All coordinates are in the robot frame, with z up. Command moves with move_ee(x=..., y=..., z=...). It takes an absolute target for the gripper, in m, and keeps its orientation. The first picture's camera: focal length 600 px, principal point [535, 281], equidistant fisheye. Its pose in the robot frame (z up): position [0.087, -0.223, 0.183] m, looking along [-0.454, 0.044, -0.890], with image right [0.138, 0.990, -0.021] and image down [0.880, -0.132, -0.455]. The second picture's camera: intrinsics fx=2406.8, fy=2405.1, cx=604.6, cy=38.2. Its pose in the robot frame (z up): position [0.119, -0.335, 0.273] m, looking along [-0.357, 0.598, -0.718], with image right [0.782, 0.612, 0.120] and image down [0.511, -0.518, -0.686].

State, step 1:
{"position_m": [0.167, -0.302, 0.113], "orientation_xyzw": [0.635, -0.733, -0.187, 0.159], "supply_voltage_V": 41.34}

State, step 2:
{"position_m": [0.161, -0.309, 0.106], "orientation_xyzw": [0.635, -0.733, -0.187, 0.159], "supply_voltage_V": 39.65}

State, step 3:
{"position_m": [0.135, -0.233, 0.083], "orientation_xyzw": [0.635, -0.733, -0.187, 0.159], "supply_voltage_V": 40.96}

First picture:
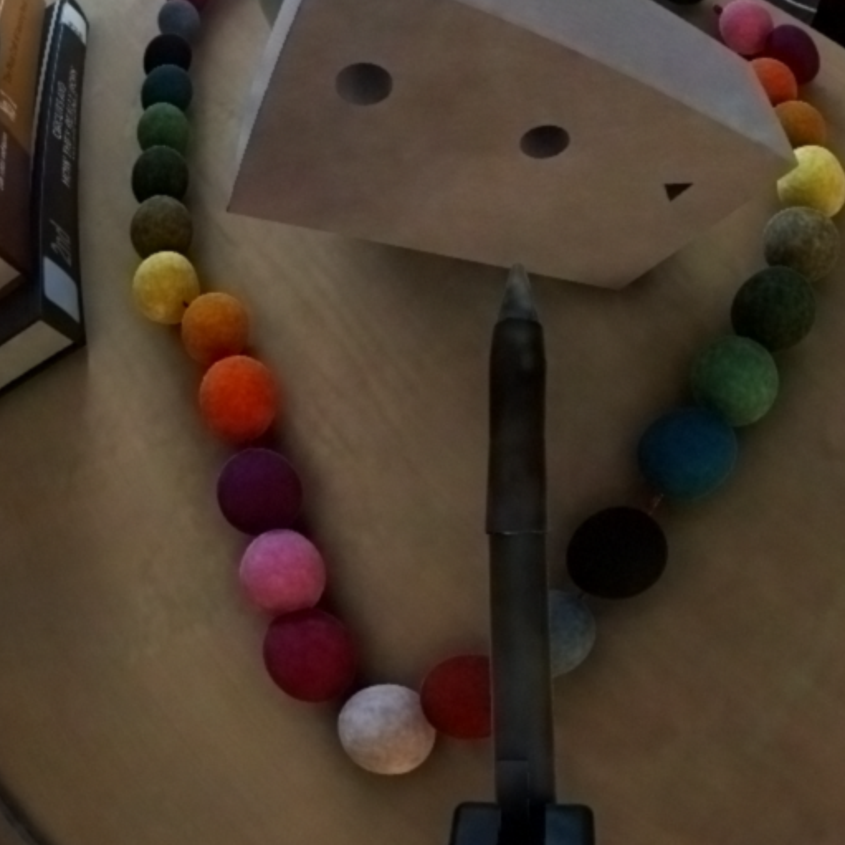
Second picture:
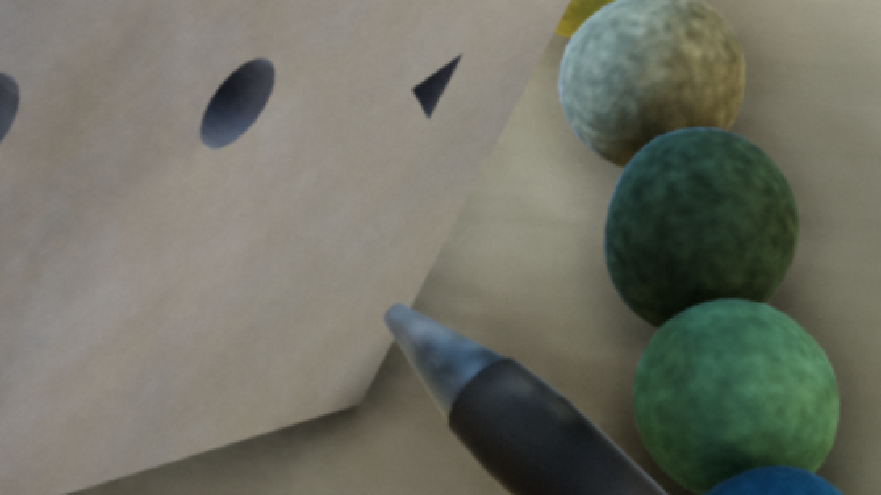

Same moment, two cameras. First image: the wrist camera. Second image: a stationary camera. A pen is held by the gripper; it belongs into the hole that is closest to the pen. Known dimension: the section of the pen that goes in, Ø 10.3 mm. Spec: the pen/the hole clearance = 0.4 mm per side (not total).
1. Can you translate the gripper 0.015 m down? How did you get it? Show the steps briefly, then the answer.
Now at [0.135, -0.233, 0.083]
Move by [0.000, 0.000, -0.015]
x: 0.135 + 0.000 = 0.135
y: -0.233 + 0.000 = -0.233
z: 0.083 - 0.015 = 0.068
Answer: move_ee(x=0.135, y=-0.233, z=0.068)

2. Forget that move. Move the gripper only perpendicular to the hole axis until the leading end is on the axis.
move_ee(x=0.135, y=-0.223, z=0.083)
